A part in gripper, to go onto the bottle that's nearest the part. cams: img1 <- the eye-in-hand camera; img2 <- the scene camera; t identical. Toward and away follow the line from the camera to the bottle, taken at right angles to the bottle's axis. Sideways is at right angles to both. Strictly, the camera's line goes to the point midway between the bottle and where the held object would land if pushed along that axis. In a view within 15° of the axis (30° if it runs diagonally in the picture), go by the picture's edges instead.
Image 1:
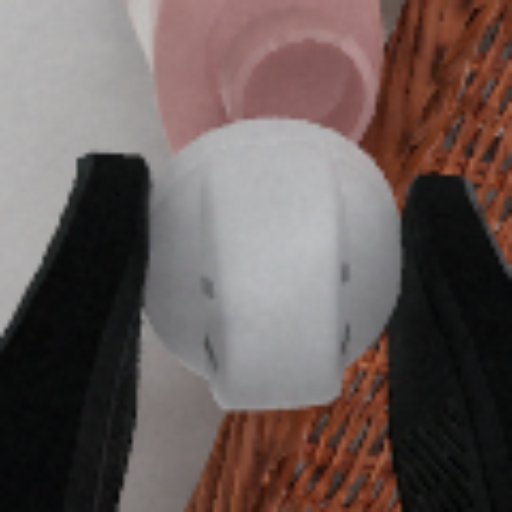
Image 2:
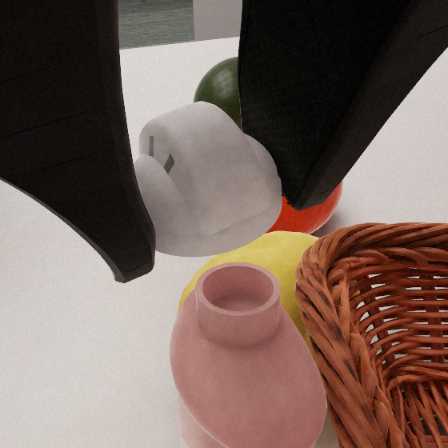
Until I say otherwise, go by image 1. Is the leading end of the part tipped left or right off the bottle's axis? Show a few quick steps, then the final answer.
Leading end at [267, 236]
10 mm back along its center line: [274, 287]
If it were straight, that would be at [285, 284]
The difference has a component of 11.7 px left
At about 10.17 px/mm, that's 11.7 / 10.17 = 1.2 mm
Its back end leans asin(1.2 / 10) = 7° that way, so its leading end points right
Answer: Right
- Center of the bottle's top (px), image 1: [303, 100]
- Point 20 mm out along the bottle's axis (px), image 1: [341, 168]
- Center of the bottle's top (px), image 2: [237, 287]
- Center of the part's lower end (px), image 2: [205, 210]
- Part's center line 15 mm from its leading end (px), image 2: [193, 138]
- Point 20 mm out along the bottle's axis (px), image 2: [237, 210]
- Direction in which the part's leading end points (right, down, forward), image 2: [0.16, 0.74, 0.65]
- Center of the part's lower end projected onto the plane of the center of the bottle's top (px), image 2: [209, 312]
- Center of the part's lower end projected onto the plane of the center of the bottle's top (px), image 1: [230, 139]
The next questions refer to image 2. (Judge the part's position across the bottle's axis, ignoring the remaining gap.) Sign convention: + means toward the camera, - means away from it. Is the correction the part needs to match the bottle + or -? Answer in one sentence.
The correction is -.
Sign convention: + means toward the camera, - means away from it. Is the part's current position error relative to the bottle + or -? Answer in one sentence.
The error is +.
